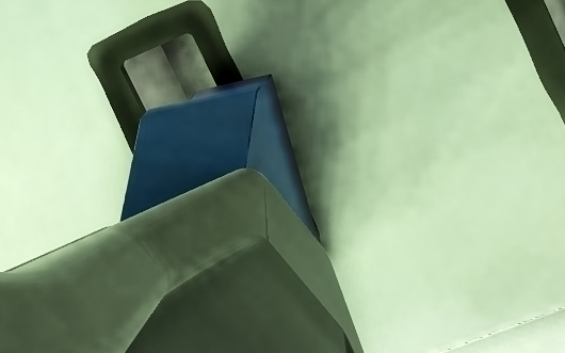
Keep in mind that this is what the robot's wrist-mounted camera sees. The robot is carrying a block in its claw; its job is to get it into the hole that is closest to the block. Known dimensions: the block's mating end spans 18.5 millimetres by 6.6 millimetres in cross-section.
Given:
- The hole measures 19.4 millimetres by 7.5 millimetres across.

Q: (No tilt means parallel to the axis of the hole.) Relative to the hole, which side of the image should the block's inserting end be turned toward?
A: Right
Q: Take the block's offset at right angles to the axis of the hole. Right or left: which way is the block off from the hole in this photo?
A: It's off to the right.
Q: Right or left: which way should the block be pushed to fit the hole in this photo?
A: It should be pushed to the left.
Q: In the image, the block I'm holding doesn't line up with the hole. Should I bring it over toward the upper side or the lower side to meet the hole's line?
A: upper
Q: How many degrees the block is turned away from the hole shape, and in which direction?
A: 10.8° clockwise
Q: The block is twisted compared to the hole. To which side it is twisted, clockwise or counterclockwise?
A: Clockwise
